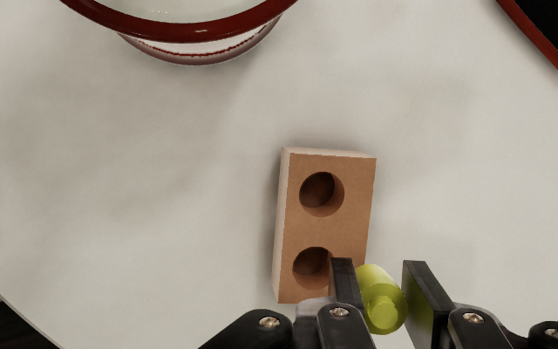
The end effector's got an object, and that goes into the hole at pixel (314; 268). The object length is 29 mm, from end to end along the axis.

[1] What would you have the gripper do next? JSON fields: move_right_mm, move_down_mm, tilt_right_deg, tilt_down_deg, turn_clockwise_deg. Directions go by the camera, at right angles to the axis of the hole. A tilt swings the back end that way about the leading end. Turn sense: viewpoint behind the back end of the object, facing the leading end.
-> {"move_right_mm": -15.0, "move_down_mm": 4.3, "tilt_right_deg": 9, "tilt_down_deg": 3, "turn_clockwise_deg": 0}
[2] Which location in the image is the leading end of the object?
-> (369, 283)
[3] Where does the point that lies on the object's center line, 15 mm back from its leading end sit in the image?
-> (376, 298)
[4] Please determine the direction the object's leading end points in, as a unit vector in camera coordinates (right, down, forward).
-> [0.03, -0.13, 0.99]
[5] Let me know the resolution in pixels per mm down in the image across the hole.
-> 2.2
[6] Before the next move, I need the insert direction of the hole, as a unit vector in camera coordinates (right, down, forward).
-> [-0.14, -0.17, 0.98]
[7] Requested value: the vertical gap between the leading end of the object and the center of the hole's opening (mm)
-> 27.9
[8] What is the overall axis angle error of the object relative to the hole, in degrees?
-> 10
